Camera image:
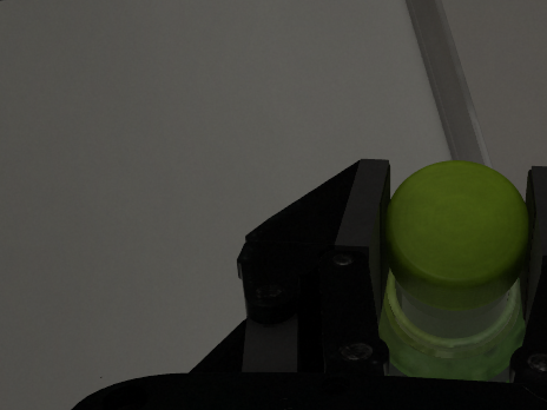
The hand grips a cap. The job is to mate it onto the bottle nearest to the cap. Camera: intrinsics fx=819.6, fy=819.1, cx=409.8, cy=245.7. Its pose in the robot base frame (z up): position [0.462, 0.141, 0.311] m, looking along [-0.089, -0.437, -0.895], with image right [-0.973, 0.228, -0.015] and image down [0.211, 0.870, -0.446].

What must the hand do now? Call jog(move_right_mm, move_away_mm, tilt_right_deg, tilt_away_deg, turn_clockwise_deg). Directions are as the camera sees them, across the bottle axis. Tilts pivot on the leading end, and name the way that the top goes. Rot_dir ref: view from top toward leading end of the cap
jog(-0.1, -3.5, 1, 1, 0)
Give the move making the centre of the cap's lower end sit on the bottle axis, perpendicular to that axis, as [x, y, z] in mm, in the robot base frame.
[1.2, 3.3, 0.0]
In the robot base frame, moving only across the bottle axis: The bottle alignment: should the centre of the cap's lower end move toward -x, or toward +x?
+x
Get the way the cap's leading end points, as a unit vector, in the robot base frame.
[-0.01, -0.01, -1.00]
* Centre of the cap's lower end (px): [455, 245]
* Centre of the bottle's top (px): [453, 265]
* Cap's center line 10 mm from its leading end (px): [457, 224]
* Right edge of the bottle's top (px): [514, 269]
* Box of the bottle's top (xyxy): [394, 212, 514, 321]
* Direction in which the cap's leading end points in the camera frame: [0.03, 0.43, 0.90]
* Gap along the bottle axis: 0.0023 m
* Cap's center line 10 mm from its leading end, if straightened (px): [457, 223]
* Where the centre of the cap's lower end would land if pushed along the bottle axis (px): [455, 250]
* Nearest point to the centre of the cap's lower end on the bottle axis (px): [454, 260]
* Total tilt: 1 deg
